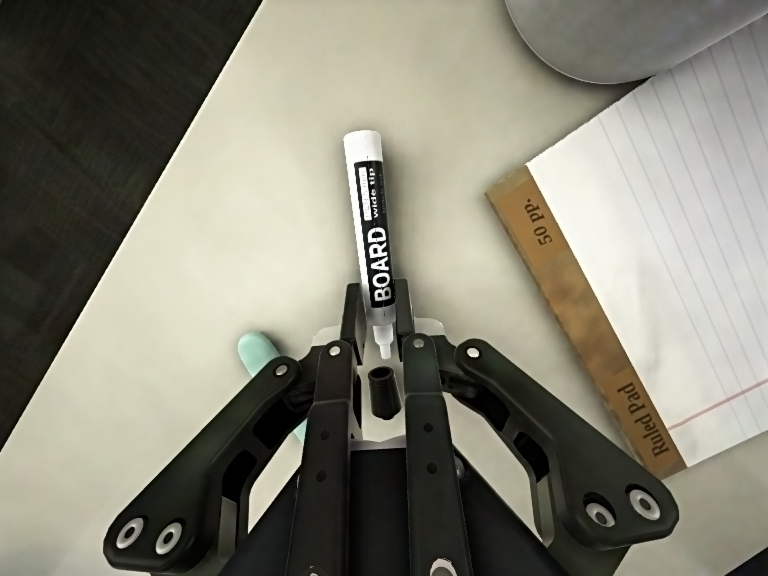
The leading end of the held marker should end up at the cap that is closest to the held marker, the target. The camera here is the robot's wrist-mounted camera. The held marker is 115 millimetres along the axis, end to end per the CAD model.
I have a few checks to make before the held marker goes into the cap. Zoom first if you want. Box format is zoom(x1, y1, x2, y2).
zoom(340, 310, 440, 410)
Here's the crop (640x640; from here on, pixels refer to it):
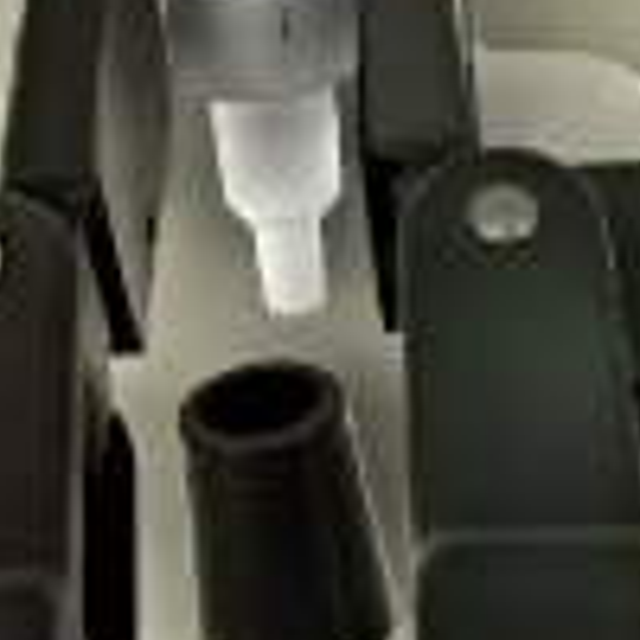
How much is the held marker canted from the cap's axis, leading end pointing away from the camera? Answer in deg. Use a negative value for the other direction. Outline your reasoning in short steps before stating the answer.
If it were straight, the held marker would be seen about 63° from end-on
It's seen about 58° from end-on
Its rear end leans 63 - 58 = 5° closer to the camera, so its leading end points farther from the camera
=> 5
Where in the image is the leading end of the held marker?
(296, 308)
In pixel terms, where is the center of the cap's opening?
(260, 402)
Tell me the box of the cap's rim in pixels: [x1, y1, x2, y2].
[199, 370, 319, 437]
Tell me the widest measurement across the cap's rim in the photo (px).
123
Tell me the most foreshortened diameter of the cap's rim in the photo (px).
63
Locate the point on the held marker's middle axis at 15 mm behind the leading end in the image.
(279, 159)
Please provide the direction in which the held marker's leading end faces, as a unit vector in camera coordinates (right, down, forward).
[0.10, 0.95, 0.28]
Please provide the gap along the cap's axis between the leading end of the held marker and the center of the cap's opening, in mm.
6.8
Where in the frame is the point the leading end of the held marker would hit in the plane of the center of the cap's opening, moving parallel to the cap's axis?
(307, 376)
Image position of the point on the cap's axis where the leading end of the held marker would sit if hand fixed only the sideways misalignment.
(248, 333)
